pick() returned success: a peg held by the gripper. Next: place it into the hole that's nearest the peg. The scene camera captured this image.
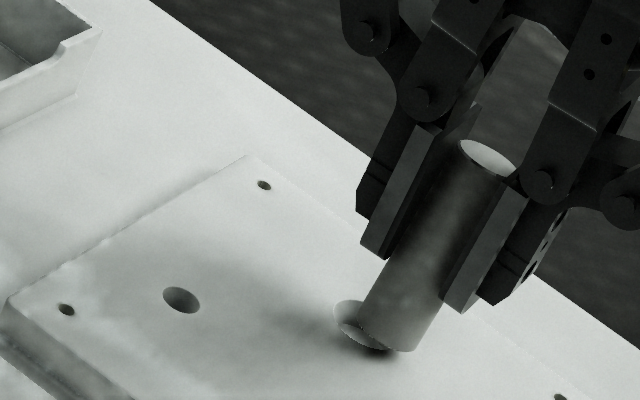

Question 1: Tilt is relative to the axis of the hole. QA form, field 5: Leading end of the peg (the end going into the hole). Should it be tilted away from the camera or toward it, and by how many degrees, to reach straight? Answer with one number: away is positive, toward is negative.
10°

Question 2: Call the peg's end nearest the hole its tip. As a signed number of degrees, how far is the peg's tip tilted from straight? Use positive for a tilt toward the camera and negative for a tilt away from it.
+10°

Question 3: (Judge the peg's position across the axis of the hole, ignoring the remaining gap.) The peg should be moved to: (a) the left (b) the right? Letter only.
a

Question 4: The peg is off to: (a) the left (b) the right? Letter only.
b

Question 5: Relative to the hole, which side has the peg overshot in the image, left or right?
Right

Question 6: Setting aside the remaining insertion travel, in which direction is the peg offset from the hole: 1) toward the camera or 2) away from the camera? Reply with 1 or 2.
1
